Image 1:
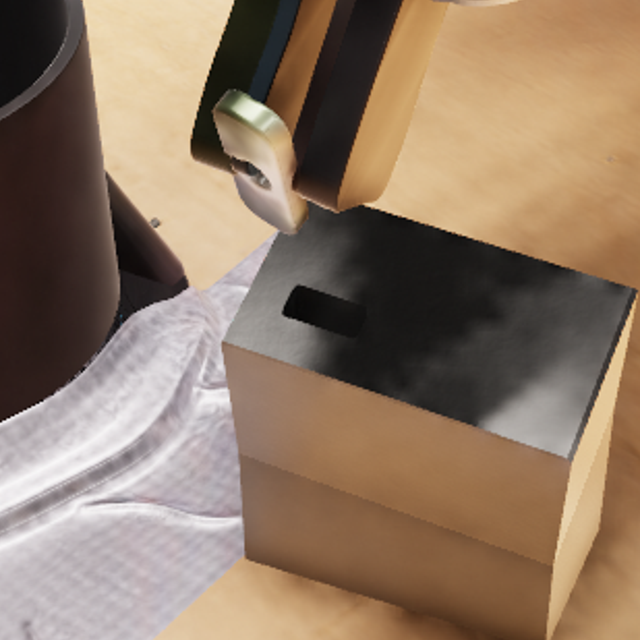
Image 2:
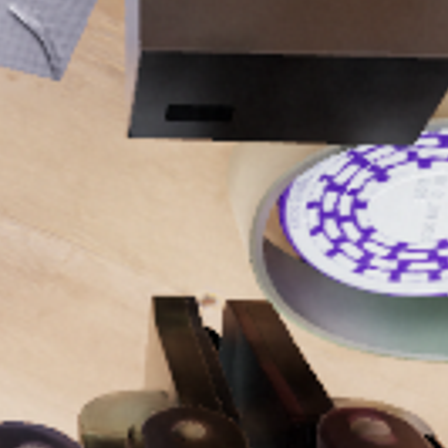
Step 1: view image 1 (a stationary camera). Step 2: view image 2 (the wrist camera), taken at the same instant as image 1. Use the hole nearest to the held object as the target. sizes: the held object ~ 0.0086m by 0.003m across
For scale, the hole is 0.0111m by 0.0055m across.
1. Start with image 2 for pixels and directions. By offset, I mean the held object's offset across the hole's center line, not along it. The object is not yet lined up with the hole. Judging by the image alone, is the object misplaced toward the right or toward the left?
Toward the left
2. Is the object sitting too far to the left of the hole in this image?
Yes
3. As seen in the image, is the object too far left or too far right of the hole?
Too far left
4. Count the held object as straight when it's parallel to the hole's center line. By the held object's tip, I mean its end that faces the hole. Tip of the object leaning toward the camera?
Yes
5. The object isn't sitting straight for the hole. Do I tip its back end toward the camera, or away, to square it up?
Toward
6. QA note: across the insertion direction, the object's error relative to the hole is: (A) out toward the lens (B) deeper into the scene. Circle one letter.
B
